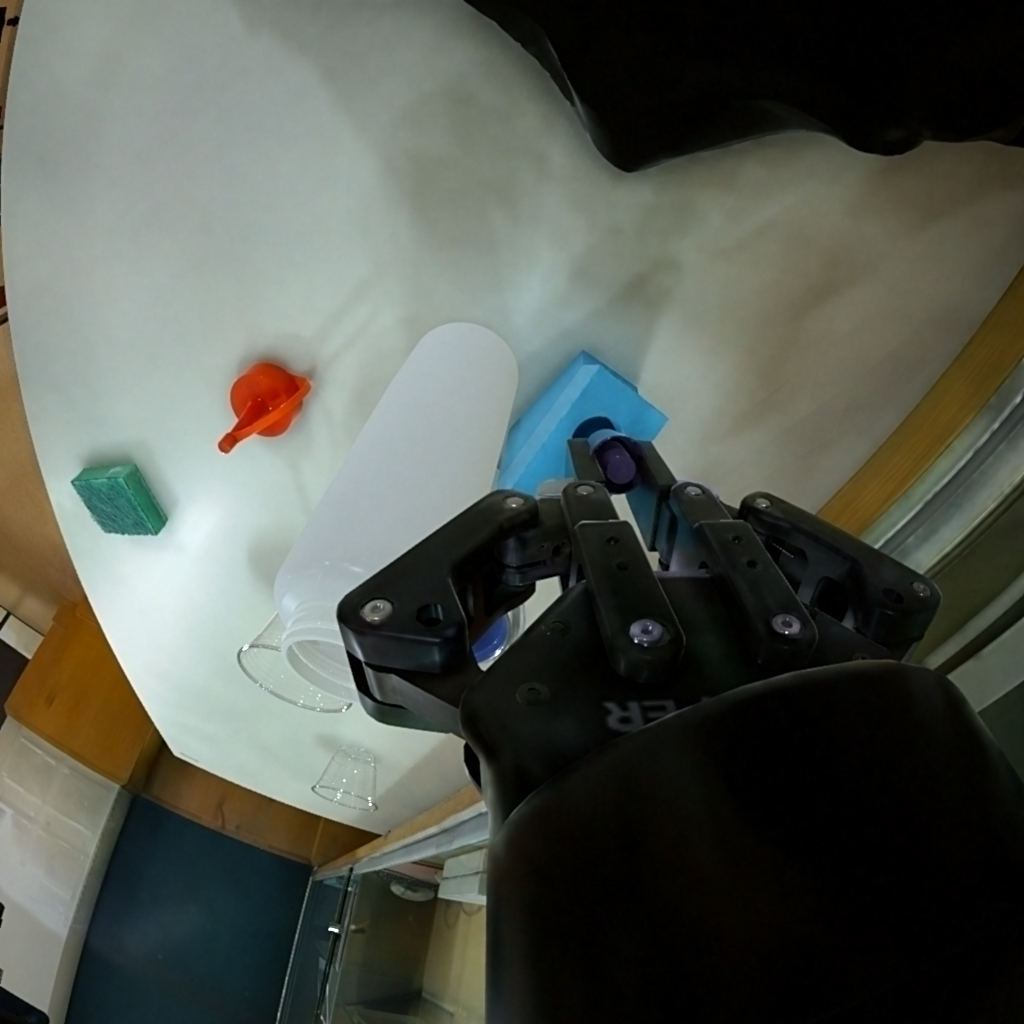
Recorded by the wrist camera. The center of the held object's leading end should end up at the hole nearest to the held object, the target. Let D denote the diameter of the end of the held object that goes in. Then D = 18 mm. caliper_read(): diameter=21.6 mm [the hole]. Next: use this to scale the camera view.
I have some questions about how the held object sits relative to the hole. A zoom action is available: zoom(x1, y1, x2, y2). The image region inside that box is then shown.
zoom(540, 410, 660, 530)
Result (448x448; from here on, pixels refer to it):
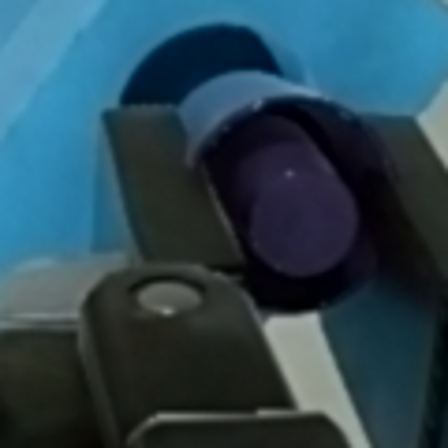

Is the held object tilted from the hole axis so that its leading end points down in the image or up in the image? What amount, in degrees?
up, 2°

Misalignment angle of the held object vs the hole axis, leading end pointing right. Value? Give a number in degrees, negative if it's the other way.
2

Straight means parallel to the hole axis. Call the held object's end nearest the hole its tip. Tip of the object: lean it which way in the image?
Left

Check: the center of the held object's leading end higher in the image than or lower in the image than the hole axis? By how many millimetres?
lower, 0.1 mm

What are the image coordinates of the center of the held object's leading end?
(244, 151)

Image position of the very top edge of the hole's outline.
(224, 23)

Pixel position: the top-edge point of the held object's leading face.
(247, 69)

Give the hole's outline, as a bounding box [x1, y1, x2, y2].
[114, 24, 325, 236]

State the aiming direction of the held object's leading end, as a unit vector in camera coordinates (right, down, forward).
[0.01, -0.32, 0.95]

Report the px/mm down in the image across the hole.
9.9

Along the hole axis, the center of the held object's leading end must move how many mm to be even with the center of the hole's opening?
Hard to tell from nearly end-on: probably 9 to 29 mm. A side view would settle it.
